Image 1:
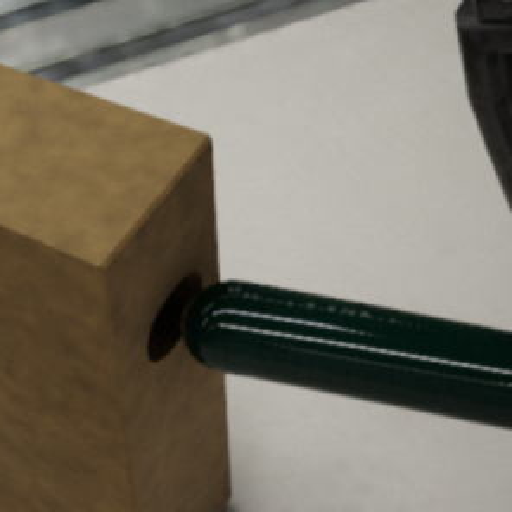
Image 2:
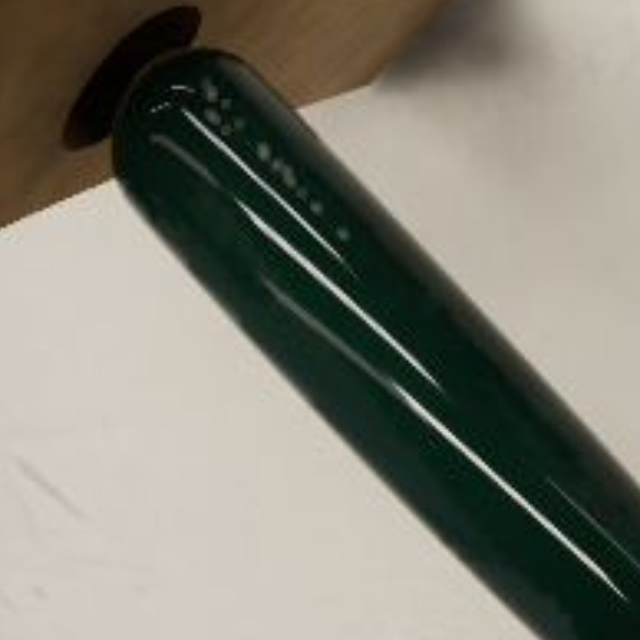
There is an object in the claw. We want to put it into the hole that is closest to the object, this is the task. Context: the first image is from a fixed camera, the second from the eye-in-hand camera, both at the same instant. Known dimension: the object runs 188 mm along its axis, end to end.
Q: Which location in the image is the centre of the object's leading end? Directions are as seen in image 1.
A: [188, 317]
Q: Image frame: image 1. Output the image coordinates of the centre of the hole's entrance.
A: [175, 316]
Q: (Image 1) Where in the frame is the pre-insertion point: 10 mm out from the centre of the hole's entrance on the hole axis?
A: [238, 344]
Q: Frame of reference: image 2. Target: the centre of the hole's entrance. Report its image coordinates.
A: [130, 79]
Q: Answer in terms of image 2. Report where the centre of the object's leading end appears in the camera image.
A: [145, 88]
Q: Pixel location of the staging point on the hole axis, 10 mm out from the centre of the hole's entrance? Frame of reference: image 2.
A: [209, 167]
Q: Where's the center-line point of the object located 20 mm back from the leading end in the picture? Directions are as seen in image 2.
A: [305, 263]
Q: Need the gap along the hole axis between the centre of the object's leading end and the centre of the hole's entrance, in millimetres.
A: 1.7
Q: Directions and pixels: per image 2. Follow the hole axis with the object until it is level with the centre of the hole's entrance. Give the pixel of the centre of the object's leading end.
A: [132, 74]
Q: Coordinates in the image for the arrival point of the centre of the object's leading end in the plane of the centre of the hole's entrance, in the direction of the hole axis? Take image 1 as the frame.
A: [177, 312]
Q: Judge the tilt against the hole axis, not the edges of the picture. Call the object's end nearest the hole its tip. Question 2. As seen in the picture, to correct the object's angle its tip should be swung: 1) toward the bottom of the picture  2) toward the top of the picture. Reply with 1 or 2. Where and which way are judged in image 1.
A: 2
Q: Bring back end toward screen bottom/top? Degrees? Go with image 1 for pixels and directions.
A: Toward screen bottom, 12°
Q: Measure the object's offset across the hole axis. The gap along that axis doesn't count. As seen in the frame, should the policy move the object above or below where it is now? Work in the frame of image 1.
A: Below
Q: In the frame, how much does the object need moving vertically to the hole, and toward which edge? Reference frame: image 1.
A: 0.7 mm, toward the bottom edge
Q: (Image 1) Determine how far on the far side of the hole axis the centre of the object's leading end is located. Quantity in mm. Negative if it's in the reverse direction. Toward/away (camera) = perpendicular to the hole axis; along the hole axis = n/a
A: +0.2
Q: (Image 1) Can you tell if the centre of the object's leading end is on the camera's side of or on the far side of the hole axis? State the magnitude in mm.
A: 0.2 mm to the far side
